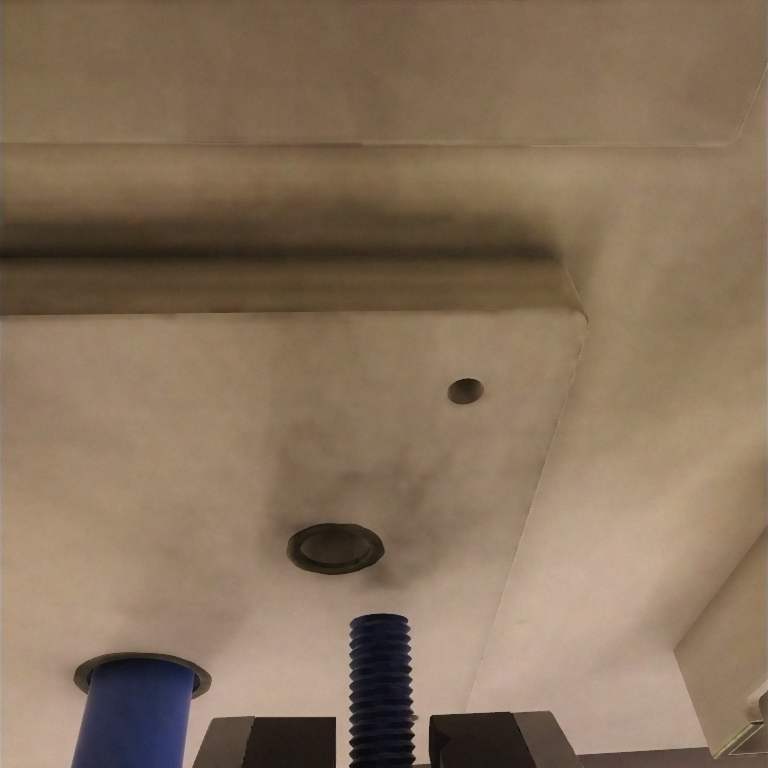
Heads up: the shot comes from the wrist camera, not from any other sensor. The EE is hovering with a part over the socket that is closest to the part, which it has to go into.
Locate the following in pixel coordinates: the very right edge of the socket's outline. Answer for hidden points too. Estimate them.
(370, 548)
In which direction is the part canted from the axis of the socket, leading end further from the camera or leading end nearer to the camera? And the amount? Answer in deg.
11° nearer
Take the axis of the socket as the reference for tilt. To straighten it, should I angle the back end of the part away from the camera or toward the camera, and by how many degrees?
Toward the camera, 11 degrees
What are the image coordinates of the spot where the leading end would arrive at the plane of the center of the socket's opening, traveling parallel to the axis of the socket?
(377, 587)
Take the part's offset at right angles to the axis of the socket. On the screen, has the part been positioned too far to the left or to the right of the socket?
It has been positioned too far to the right.
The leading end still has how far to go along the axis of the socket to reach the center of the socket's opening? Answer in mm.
5 mm
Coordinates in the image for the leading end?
(379, 621)
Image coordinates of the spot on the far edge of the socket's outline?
(336, 568)
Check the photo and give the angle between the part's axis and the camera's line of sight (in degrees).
75
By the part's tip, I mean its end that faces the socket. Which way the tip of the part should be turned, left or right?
It should be turned to the left.
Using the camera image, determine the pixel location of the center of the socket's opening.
(335, 550)
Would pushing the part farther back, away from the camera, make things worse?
Yes
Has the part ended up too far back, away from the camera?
Yes
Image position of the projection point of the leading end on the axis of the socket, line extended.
(335, 586)
